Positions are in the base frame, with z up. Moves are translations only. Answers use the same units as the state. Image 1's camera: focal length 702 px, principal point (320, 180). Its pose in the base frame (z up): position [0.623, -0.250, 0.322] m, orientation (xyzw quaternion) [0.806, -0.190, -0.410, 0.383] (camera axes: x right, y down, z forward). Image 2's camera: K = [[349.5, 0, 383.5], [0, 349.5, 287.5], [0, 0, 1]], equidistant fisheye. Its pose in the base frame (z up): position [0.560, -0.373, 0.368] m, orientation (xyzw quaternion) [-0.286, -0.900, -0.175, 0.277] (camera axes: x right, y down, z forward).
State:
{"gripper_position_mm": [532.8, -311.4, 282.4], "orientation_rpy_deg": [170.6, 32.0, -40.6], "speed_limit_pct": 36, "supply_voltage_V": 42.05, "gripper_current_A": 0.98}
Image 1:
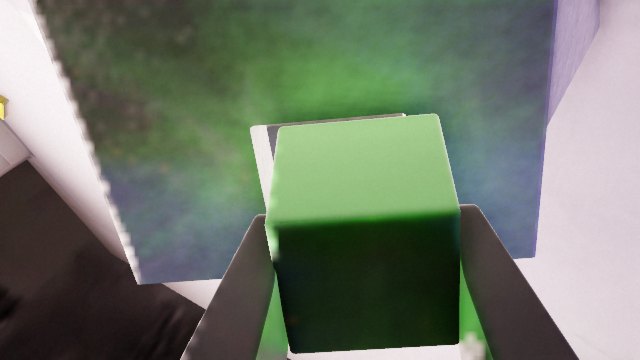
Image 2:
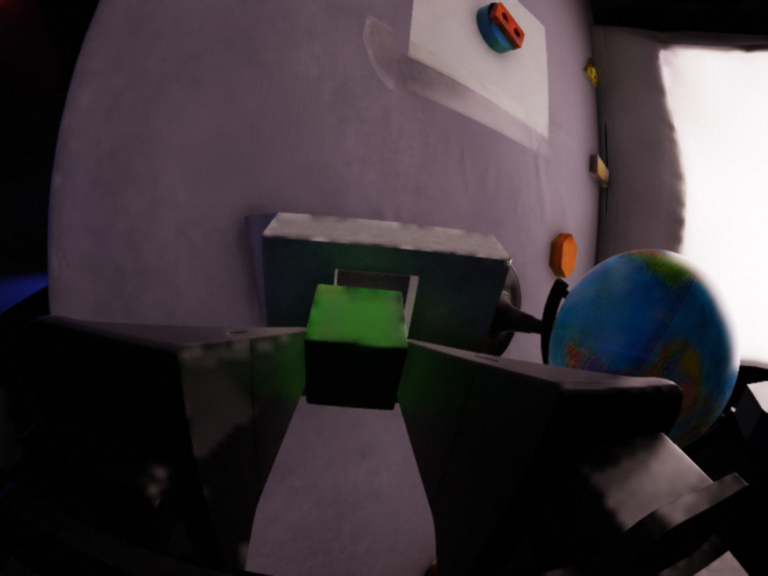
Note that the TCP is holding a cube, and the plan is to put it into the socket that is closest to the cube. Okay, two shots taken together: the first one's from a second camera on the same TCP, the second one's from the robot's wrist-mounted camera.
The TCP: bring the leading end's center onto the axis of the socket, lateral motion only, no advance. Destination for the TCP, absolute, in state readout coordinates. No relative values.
[528.2, -310.8, 286.2]
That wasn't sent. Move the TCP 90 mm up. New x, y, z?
[532.8, -311.4, 372.4]
